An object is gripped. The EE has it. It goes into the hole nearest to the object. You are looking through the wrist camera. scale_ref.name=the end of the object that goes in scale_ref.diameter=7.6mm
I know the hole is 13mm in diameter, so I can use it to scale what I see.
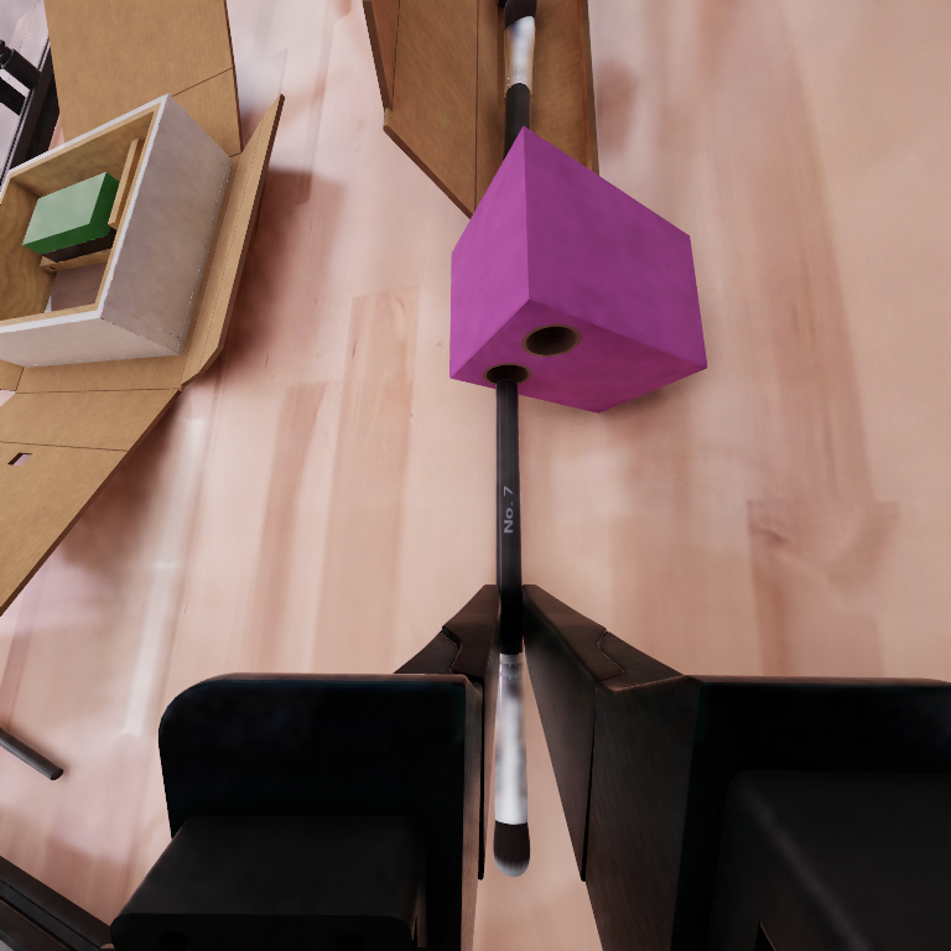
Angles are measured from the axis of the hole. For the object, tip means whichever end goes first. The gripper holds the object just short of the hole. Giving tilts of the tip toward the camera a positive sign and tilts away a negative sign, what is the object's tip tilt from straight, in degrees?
+2.0°
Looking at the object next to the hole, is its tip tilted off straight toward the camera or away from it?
Its tip is tilted off toward the camera.
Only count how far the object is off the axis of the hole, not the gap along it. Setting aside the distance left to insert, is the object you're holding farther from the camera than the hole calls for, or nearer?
Farther
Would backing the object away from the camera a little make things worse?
Yes
